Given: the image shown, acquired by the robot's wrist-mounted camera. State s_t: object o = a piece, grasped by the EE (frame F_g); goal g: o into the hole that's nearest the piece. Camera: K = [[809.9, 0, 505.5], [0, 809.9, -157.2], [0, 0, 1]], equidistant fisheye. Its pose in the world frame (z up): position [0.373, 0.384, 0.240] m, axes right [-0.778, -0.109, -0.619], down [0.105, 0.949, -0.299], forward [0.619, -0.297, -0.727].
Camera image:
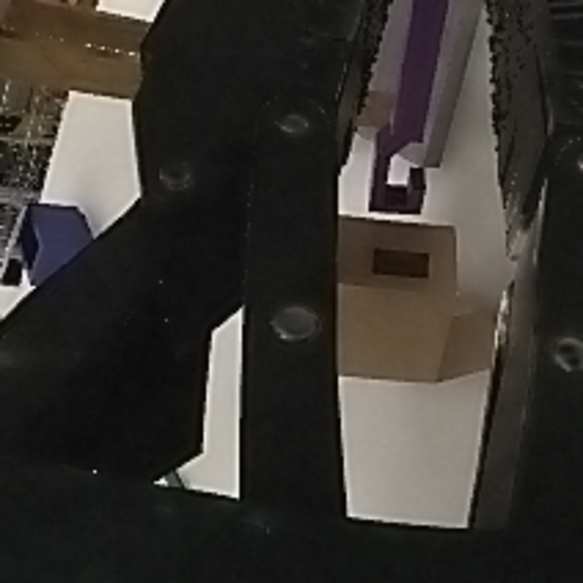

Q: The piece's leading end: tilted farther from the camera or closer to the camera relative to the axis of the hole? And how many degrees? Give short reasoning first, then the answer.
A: Leading end at (394, 203)
50 mm back along its center line: (415, 76)
If it were straight, that would be at (413, 72)
The difference has a component of 3.4 px closer to the camera
At about 2.63 px/mm, that's 3.4 / 2.63 = 1.3 mm
Its back end leans asin(1.3 / 50) = 1° that way, so its leading end points farther from the camera
So: farther, 1°
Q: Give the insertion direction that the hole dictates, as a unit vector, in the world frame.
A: [0.48, 0.76, -0.44]
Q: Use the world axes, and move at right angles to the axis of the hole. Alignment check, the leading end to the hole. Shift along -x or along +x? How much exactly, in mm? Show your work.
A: Move right ≈ 4.5 mm, along [-0.71, 0.04, -0.70]
Move farther from the camera ≈ -10.6 mm, along [0.51, -0.65, -0.56]
x: 4.5 × -0.71 + -10.6 × 0.51 = -8.6 mm
So: -x, 8.6 mm
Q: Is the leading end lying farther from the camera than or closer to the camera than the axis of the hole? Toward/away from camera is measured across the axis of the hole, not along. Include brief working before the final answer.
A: Leading end at (394, 203), hole at (401, 263)
Gap along the axis ≈ 14.0 mm
Pushed straight in, it lands at (389, 233)
Its miss has a component of 28.1 px farther from the camera
Scale that way ≈ 2.66 px/mm
Offset = 28.1 / 2.66 = 10.6 mm
So: farther
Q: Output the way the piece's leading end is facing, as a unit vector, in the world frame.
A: [0.50, 0.74, -0.45]
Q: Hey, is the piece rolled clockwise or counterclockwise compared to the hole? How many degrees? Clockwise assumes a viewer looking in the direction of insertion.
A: counterclockwise, 4°
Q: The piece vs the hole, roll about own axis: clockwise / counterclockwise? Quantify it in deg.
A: counterclockwise, 4°
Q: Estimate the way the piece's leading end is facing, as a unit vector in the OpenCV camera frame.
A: [-0.19, 0.89, 0.41]
